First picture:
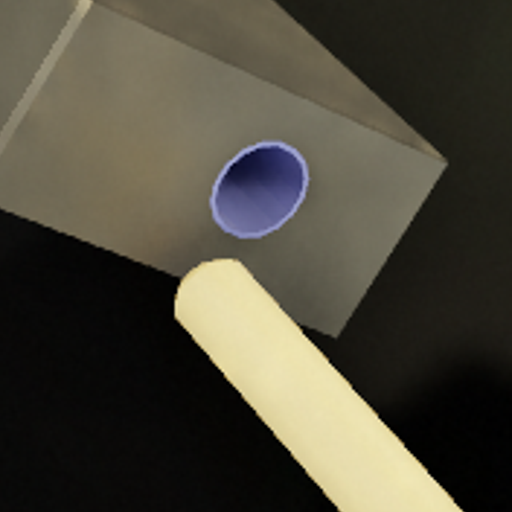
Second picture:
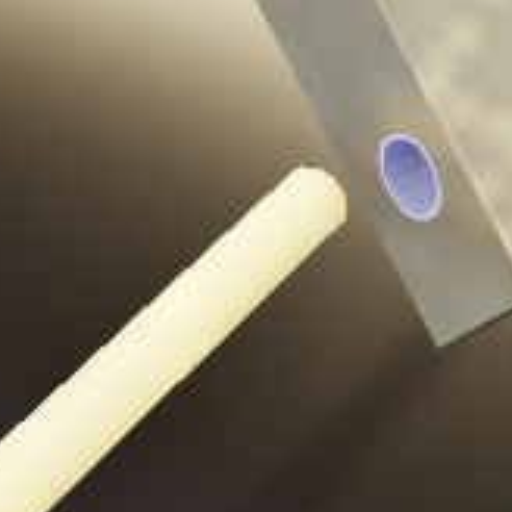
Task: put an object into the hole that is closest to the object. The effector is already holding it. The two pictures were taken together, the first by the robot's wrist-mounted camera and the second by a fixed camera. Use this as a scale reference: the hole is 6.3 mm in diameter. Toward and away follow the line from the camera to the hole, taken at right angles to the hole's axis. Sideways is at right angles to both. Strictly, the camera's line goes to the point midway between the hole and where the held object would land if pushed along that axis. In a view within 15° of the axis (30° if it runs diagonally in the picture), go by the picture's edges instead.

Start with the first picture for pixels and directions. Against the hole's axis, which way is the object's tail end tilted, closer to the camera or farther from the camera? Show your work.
If it were straight, the object would be seen about 42° from end-on
It's seen about 60° from end-on
Its tail end leans 60 - 42 = 18° farther from the camera, so its leading end points closer to the camera
Answer: farther
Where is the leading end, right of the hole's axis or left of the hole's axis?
left
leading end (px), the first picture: [200, 281]
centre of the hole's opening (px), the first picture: [260, 190]
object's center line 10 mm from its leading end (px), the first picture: [292, 386]
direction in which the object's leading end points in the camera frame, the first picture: [-0.64, -0.69, 0.34]
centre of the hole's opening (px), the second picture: [409, 177]
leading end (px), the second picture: [328, 186]
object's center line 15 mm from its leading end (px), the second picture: [197, 311]
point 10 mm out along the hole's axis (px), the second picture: [309, 224]
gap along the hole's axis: 2.8 mm
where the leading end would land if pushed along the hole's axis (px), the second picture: [355, 174]
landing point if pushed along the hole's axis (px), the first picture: [180, 259]
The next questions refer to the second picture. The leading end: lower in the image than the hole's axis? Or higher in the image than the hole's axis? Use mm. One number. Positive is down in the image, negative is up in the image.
-2.0
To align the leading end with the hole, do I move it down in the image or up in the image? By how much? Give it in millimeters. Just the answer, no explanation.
2.0 mm down
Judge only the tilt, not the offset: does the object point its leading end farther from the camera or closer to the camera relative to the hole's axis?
closer
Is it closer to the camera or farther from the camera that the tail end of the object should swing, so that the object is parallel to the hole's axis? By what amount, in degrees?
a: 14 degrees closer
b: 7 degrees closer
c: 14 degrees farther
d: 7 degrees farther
b
